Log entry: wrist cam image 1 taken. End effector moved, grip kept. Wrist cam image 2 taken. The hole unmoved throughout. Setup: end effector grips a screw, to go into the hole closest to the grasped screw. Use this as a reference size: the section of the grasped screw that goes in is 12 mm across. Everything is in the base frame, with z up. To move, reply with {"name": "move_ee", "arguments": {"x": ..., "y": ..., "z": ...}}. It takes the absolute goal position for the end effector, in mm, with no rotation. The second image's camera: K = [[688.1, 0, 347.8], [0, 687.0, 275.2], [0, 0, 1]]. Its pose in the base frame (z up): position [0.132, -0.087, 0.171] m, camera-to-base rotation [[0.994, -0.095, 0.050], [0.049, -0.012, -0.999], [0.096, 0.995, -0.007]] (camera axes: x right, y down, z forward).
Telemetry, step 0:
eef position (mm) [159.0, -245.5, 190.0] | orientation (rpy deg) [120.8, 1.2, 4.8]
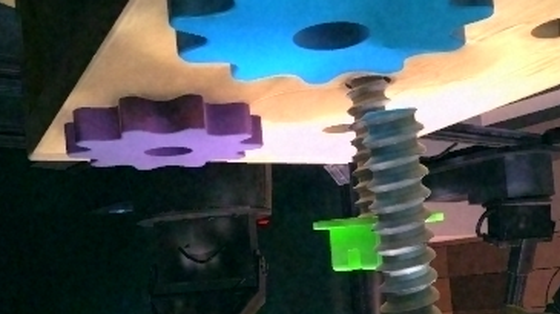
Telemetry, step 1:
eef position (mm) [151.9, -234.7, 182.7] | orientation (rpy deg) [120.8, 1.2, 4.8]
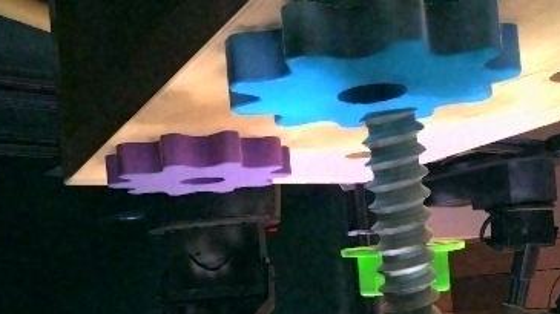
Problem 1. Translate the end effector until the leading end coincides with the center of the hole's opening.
{"name": "move_ee", "arguments": {"x": 149.7, "y": -237.8, "z": 178.8}}
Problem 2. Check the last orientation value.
[120.8, 1.2, 4.8]
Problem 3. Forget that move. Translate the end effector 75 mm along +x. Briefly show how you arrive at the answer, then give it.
Now at [151.9, -234.7, 182.7]
Move by [75.0, 0.0, 0.0]
x: 151.9 + 75.0 = 226.9
y: -234.7 + 0.0 = -234.7
z: 182.7 + 0.0 = 182.7
Final answer: {"name": "move_ee", "arguments": {"x": 226.9, "y": -234.7, "z": 182.7}}
